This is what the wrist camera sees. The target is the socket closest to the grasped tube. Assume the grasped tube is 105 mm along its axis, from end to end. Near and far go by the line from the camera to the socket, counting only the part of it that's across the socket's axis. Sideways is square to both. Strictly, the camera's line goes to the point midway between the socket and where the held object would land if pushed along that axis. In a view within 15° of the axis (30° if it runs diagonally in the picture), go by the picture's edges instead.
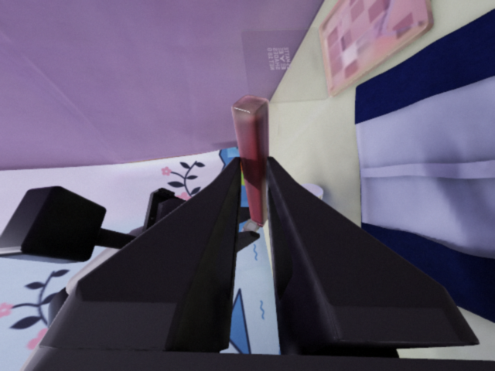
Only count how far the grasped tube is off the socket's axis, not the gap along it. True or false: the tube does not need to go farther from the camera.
True
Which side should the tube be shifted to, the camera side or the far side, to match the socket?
The camera side, 5.9 mm.
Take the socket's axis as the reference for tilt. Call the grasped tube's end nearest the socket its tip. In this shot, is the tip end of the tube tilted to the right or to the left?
It's tilted to the right.
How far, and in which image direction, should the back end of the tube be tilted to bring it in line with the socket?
16° to the right
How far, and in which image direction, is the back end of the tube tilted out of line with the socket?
16° to the left
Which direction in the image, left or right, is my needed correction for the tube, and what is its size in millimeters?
Left, 5.6 mm
